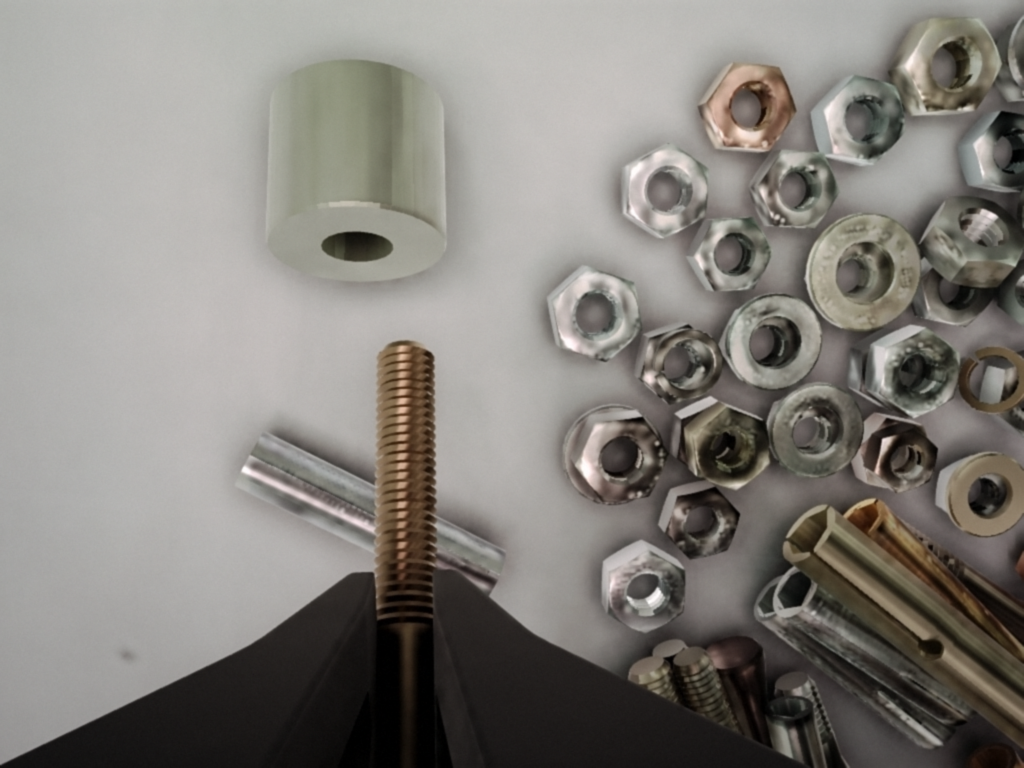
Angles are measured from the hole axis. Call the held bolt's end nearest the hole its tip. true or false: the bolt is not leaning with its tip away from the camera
false
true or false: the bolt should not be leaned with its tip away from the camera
true
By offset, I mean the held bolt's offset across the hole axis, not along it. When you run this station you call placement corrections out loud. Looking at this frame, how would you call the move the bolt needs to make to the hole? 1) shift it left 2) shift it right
1
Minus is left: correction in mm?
-6.6 mm
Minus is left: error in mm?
6.6 mm
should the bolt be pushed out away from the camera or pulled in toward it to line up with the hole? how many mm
pushed out away from the camera, 3.3 mm
